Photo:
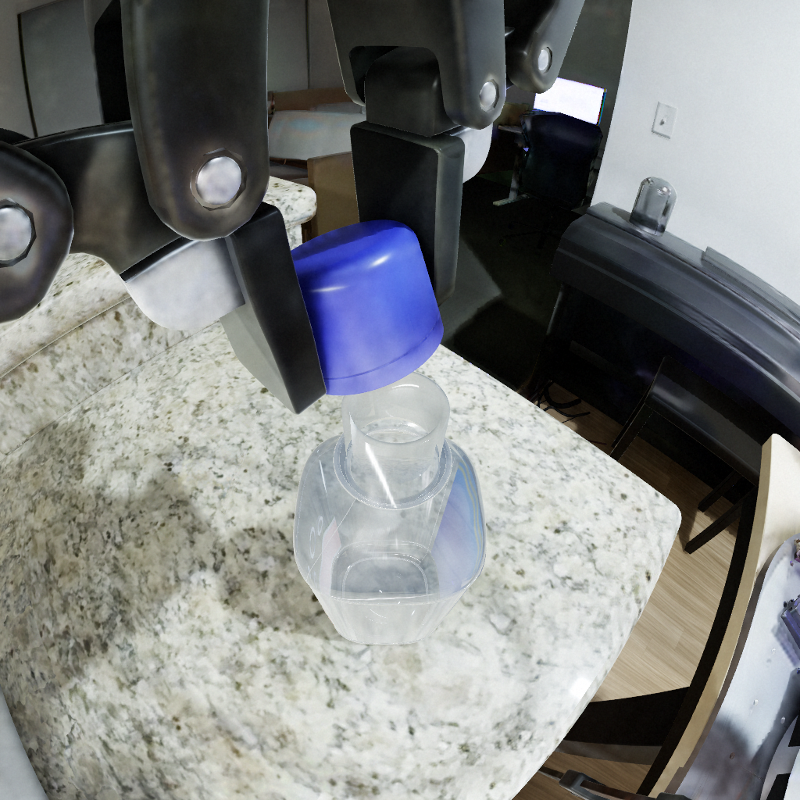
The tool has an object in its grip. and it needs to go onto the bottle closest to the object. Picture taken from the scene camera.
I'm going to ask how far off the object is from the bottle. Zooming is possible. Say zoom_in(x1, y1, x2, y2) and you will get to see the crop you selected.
zoom_in(240, 230, 550, 540)
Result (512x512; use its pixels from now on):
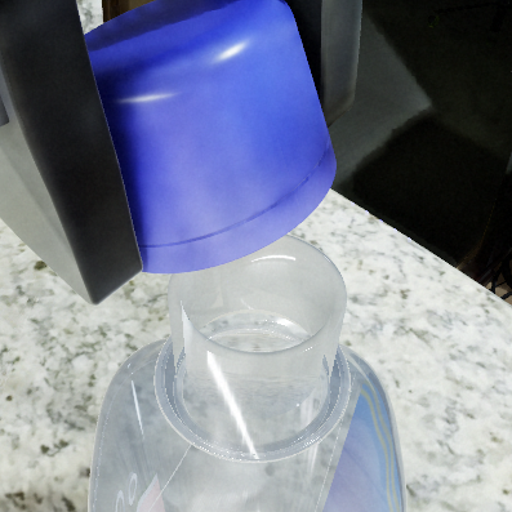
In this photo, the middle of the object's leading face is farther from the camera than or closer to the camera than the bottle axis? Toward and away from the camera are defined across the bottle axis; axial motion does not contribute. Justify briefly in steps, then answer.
Leading end at (215,191), bottle at (257,289)
Gap along the axis ≈ 16.7 mm
Pushed straight on, it lands at (216,283)
Its miss has a component of 5.9 px farther from the camera
Scale that way ≈ 5.28 px/mm
Offset = 5.9 / 5.28 = 1.1 mm
Answer: farther
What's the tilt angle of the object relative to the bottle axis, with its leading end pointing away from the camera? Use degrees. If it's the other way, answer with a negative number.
-7
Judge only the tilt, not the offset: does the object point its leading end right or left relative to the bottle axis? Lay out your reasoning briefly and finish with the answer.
Leading end at (215,191)
20 mm back along its center line: (156,44)
If it were straight, that would be at (214,44)
The difference has a component of 60.1 px left
At about 9.37 px/mm, that's 60.1 / 9.37 = 6.4 mm
Its top leans asin(6.4 / 20) = 19° that way, so its leading end points right
Answer: right
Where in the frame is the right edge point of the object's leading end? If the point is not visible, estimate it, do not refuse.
(336,160)
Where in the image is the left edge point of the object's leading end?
(103,222)
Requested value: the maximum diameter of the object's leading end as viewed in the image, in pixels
248
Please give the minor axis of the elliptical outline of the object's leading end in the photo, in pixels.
125
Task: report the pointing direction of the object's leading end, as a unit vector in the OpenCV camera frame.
[0.28, 0.73, 0.63]
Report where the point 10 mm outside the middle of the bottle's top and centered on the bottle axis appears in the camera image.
(260,238)
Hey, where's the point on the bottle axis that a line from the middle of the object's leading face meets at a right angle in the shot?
(262,198)
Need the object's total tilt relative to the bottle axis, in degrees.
20
